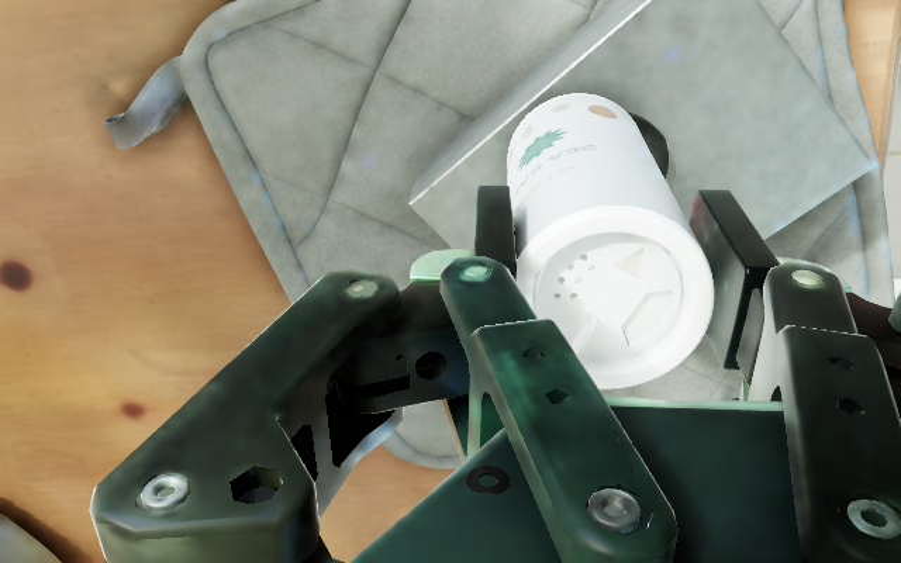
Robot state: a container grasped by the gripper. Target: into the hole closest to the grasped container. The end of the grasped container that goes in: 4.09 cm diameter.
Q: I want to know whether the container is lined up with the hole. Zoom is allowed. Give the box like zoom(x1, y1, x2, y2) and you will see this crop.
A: zoom(380, 0, 820, 440)
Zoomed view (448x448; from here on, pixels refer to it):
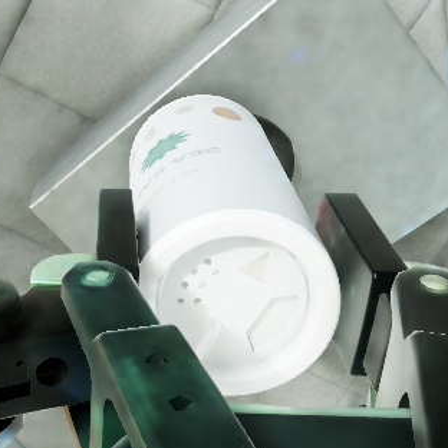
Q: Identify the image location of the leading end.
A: [198, 162]
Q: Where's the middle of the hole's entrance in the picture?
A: [225, 183]
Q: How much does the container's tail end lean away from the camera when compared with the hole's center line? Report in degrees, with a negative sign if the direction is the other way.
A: -1
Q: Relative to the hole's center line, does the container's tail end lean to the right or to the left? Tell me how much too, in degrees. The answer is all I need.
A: Right, 1°
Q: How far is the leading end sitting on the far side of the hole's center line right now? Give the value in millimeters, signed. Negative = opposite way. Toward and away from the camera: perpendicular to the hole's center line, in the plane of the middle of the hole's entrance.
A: -9.8
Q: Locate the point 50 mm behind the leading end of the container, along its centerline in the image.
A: [214, 231]
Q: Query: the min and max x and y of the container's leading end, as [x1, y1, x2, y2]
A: [129, 94, 268, 225]
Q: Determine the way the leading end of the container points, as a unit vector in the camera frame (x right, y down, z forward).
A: [0.07, -0.47, 0.88]
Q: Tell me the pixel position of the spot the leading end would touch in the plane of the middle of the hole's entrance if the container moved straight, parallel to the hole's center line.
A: [198, 158]
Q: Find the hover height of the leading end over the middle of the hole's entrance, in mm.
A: 3.5 mm
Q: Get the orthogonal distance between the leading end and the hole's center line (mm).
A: 11.8 mm
